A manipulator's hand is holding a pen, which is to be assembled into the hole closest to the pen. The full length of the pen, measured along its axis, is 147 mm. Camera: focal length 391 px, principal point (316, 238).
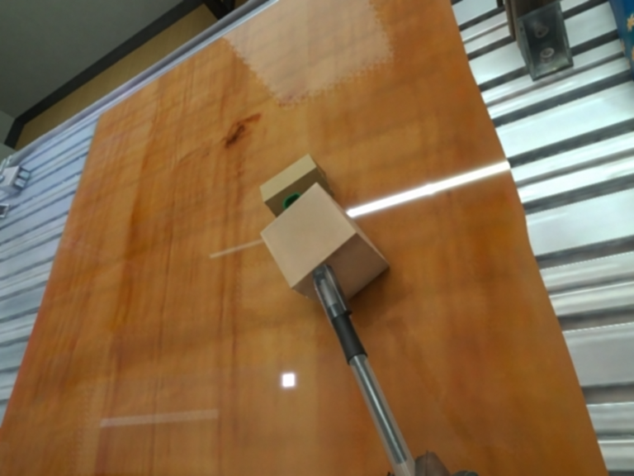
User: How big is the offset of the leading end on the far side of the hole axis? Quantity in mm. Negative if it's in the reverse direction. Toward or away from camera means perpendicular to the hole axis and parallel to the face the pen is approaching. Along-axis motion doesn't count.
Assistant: 0.4

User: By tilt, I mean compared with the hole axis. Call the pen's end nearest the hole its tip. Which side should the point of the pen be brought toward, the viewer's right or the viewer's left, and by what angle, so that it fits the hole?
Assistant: The viewer's right, 2°

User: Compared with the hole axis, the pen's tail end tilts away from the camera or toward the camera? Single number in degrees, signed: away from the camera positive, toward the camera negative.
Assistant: 11

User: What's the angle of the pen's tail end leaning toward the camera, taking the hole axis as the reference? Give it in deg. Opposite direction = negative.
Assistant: -11
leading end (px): (320, 270)
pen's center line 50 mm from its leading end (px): (348, 333)
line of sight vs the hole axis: 27°
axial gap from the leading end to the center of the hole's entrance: 101.6 mm
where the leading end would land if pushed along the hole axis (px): (294, 203)
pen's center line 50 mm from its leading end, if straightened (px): (341, 323)
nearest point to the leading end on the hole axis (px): (320, 270)
